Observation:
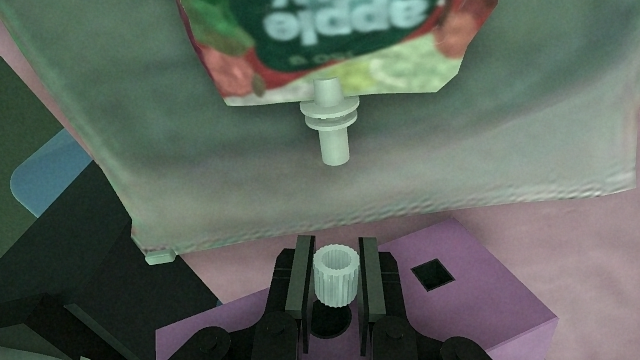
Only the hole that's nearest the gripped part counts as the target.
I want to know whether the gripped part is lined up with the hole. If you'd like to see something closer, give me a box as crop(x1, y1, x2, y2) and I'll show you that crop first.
crop(260, 230, 390, 360)
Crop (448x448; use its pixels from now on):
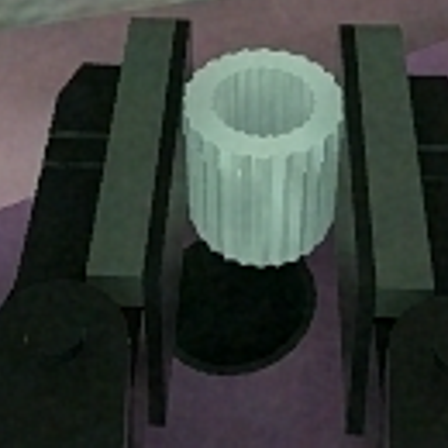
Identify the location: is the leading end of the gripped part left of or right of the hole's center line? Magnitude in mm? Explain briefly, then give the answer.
Leading end at (261, 219), hole at (233, 299)
Gap along the axis ≈ 14.7 mm
Pushed straight in, it lands at (275, 297)
Its miss has a component of 41.3 px right
Scale that way ≈ 8.49 px/mm
Offset = 41.3 / 8.49 = 4.9 mm
=> Right, 4.9 mm
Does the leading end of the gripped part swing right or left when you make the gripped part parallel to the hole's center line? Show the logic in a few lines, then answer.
Leading end at (261, 219)
10 mm back along its center line: (262, 152)
If it were straight, that would be at (250, 160)
The difference has a component of 13.4 px right
At about 9.32 px/mm, that's 13.4 / 9.32 = 1.4 mm
Its rear end leans asin(1.4 / 10) = 8° that way, so its leading end points left
=> Right
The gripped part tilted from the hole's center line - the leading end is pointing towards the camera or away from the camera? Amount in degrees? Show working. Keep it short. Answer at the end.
If it were straight, the gripped part would be seen about 38° from end-on
It's seen about 44° from end-on
Its rear end leans 44 - 38 = 6° away from the camera, so its leading end points towards the camera
=> Towards, 6°
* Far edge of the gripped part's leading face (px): (249, 169)
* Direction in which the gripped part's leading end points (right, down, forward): [0.01, 0.87, 0.49]
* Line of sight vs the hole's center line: 35°
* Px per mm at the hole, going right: 8.5
